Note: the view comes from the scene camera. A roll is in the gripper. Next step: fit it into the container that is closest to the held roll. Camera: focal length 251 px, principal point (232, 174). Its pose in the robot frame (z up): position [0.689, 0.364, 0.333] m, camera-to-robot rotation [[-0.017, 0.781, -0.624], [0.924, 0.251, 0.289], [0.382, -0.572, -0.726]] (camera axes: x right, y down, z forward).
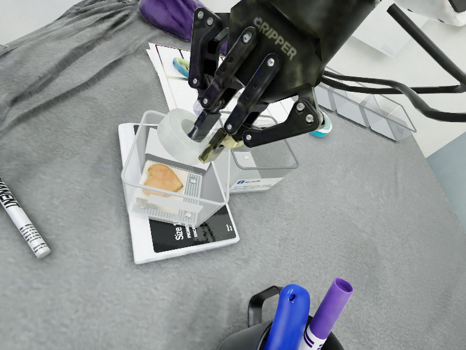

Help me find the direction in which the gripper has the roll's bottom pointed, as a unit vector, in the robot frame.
[0.11, -0.36, -0.93]
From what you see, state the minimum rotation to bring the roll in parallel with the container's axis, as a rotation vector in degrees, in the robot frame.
[21, 6, 0]
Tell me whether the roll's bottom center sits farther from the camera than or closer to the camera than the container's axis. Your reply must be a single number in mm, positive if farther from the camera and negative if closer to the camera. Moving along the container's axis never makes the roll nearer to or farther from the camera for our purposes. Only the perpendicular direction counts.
2
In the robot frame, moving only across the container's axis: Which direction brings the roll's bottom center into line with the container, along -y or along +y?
+y
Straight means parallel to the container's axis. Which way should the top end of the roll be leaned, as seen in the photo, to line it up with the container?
Left
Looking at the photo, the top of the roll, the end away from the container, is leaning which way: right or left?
right
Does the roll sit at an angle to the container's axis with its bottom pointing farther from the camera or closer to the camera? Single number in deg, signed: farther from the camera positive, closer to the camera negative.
-9
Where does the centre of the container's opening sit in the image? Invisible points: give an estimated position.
(184, 154)
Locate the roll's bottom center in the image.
(181, 142)
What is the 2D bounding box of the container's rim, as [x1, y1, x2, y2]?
[121, 109, 229, 204]
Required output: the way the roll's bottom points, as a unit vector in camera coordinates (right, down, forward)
[-0.69, 0.52, 0.50]
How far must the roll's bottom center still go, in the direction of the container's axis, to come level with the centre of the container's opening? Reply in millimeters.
12 mm
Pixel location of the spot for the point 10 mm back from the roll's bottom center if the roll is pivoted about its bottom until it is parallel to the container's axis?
(183, 135)
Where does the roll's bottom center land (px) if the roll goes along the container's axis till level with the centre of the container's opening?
(178, 150)
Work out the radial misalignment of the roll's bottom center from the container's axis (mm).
7
